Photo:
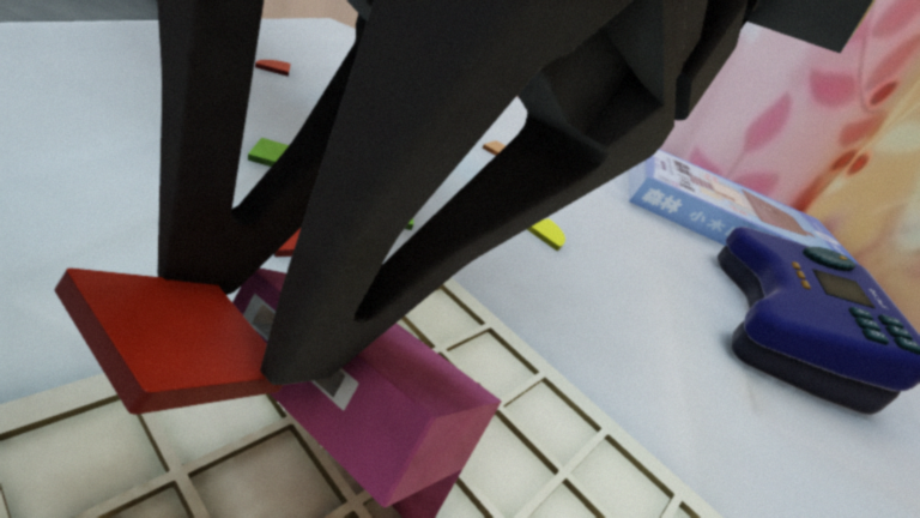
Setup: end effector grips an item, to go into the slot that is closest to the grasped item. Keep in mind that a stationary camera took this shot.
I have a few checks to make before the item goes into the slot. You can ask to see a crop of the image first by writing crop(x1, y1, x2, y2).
crop(40, 148, 410, 518)
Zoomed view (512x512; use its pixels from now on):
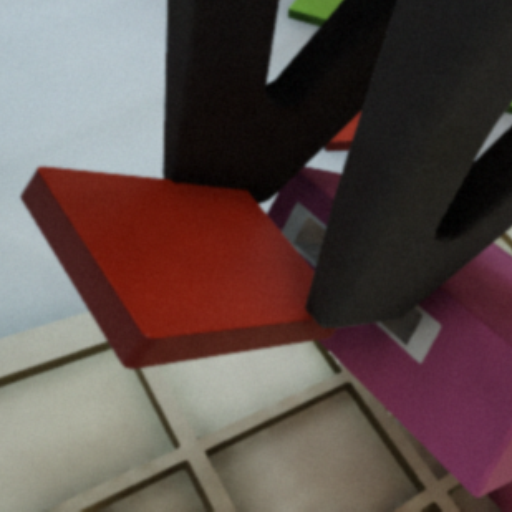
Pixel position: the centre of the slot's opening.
(354, 276)
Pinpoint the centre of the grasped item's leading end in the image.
(286, 258)
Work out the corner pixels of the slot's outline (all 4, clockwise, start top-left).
(308, 215), (423, 315), (406, 346), (293, 242)
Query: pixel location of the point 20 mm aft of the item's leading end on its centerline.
(128, 260)
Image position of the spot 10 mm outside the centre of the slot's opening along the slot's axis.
(295, 275)
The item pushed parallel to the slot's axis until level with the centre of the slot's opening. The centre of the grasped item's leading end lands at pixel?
(341, 260)
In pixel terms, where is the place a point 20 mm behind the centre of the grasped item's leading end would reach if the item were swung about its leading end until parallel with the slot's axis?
(124, 252)
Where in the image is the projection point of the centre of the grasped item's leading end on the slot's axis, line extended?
(299, 276)
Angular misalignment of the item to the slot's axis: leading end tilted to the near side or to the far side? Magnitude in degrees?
far side, 2 degrees
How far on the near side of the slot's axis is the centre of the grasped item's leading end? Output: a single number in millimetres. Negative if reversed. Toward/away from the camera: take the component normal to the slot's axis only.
-2.6
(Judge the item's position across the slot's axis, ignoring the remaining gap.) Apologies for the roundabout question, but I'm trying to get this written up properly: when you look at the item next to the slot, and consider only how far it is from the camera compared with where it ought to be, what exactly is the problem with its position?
It's too far from the camera
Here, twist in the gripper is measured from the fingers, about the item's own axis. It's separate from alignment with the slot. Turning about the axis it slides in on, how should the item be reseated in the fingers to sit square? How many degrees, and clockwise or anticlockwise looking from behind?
4 degrees anticlockwise
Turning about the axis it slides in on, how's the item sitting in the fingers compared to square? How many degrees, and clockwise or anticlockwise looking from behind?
4 degrees clockwise
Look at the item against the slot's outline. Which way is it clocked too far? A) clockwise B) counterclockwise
A
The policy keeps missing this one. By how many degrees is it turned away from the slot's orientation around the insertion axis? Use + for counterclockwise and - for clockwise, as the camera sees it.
-9°
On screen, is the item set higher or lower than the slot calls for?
higher
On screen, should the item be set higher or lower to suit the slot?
lower
